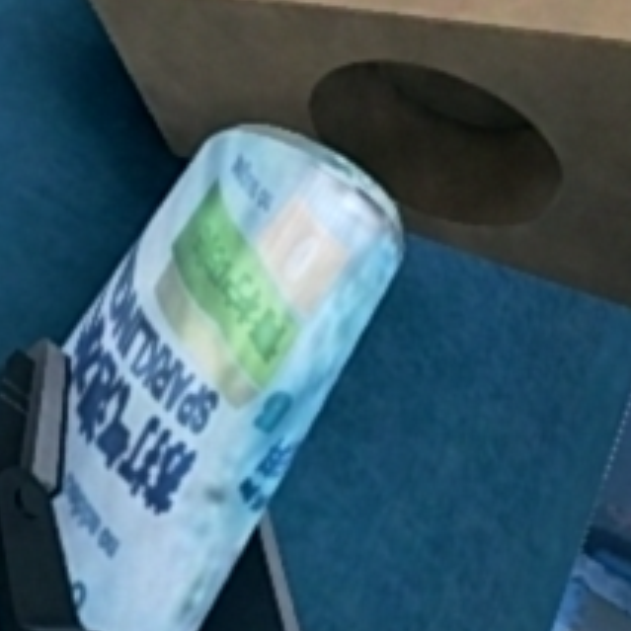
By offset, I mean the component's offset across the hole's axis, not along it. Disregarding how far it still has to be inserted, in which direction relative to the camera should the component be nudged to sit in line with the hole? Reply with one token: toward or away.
toward
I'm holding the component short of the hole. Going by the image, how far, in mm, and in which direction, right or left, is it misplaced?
18.1 mm, left
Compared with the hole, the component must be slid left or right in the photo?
Right
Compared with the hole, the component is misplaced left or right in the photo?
Left
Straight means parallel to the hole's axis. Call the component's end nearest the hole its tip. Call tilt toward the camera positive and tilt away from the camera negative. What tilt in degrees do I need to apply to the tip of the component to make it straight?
-6°
